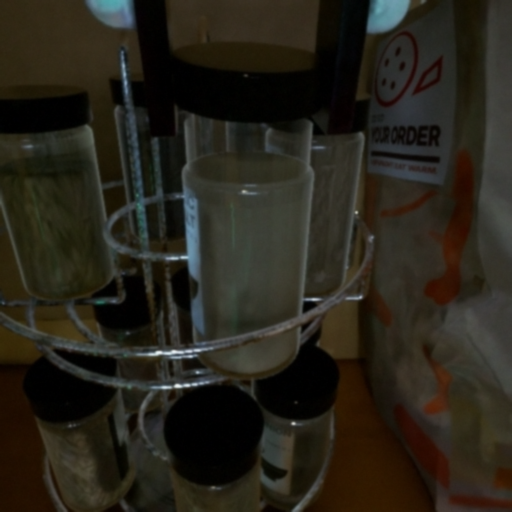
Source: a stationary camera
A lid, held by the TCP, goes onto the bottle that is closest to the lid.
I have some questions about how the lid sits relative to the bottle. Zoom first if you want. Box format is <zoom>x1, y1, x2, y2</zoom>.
<zoom>130, 40, 360, 270</zoom>
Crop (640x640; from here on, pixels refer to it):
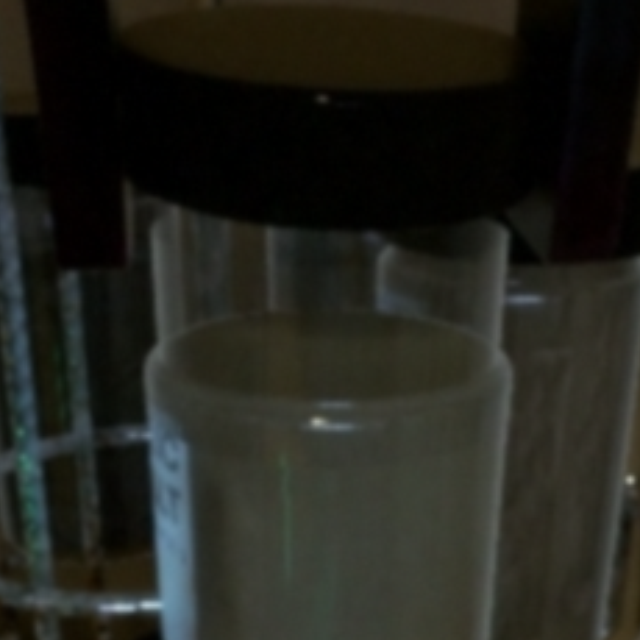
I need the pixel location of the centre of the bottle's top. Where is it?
(328, 349)
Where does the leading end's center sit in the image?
(327, 164)
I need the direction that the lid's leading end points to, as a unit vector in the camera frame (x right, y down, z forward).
[-0.05, 0.81, 0.58]
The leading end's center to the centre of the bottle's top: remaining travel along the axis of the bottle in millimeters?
20 mm
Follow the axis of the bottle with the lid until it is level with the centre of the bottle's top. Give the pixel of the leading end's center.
(326, 349)
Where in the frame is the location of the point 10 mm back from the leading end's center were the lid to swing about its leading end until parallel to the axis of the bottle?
(327, 64)
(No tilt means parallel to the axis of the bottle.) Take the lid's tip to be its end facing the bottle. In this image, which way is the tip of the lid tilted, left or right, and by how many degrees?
Left, 2 degrees
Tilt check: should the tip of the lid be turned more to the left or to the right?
right
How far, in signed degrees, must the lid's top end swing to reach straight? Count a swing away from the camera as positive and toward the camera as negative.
+7°
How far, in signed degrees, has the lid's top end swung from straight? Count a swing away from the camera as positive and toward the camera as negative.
-7°
